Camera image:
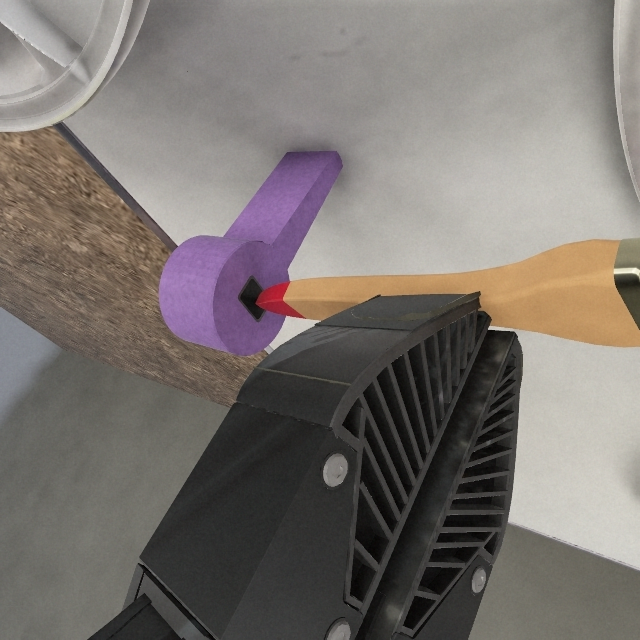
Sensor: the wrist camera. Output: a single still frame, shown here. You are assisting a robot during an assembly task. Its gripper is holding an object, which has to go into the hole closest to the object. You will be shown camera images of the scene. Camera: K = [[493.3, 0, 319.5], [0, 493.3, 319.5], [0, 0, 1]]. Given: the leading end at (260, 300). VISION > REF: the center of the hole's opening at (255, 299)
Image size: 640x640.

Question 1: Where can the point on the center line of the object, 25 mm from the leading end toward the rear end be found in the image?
(311, 300)
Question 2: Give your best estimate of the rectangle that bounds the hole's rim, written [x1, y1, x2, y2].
[239, 277, 269, 320]
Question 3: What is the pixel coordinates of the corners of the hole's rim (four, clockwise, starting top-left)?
(252, 277), (269, 300), (258, 320), (239, 297)
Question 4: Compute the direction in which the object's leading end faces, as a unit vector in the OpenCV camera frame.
[-0.66, -0.02, 0.75]
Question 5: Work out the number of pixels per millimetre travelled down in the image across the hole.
3.1
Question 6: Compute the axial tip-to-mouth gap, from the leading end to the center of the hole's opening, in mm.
2
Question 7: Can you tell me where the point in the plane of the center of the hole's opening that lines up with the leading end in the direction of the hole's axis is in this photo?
(255, 299)
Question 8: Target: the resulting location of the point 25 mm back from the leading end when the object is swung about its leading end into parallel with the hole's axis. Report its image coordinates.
(326, 313)
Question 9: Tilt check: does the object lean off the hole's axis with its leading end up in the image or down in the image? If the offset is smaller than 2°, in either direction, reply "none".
down
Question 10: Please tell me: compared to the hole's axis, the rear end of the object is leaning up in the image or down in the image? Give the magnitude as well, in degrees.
6° up
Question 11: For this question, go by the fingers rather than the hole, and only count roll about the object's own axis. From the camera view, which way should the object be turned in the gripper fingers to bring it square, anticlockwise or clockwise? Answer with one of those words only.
clockwise
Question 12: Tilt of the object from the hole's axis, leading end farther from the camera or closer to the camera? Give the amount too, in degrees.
16° farther
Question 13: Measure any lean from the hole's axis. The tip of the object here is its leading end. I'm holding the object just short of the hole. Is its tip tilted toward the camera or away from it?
Away from the camera.
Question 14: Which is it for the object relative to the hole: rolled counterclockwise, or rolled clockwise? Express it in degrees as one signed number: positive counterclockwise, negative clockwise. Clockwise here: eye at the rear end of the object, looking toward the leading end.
+6
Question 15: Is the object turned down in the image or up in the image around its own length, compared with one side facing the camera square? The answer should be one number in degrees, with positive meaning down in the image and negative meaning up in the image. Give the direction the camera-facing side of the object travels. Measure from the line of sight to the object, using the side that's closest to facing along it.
-32
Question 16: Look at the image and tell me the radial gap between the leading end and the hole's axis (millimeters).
0
